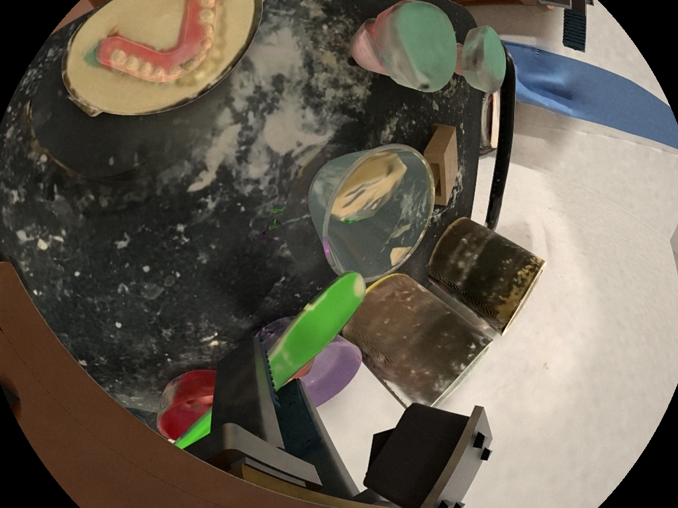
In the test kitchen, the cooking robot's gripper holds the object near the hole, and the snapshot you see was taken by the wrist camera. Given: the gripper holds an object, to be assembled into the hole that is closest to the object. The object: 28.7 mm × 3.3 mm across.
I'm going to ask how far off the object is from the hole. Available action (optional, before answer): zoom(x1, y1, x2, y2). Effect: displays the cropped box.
zoom(120, 70, 540, 490)
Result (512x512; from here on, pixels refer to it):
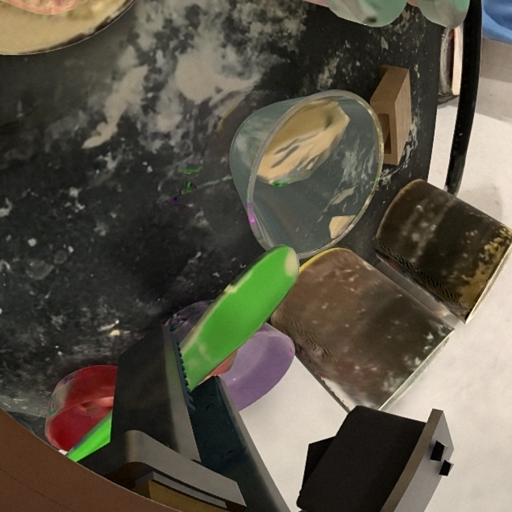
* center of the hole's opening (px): (384, 134)
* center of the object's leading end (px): (295, 254)
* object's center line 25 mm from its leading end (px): (259, 293)
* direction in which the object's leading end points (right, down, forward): [0.65, -0.62, 0.44]
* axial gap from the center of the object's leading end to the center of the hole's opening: 11.55 cm
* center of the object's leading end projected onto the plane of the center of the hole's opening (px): (368, 123)
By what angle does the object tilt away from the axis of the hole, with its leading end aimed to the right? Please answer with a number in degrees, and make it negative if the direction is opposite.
11
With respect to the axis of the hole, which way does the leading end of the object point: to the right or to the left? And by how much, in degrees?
11° right
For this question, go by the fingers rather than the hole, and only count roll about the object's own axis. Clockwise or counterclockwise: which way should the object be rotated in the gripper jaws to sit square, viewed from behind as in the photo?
Counterclockwise
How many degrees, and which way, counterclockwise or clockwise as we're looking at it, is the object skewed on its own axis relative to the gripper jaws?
13 degrees clockwise
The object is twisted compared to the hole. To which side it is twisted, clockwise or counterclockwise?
Counterclockwise
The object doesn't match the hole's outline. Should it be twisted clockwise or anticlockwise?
clockwise
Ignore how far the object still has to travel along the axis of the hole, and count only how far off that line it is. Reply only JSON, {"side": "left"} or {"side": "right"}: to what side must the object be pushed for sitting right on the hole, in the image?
{"side": "right"}
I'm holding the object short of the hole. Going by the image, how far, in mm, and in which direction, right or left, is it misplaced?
13.3 mm, left
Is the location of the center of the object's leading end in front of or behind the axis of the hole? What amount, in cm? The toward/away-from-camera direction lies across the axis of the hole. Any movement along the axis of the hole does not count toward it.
0.18 cm in front
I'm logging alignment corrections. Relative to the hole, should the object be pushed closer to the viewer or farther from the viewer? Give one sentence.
It should be pushed farther from the viewer.
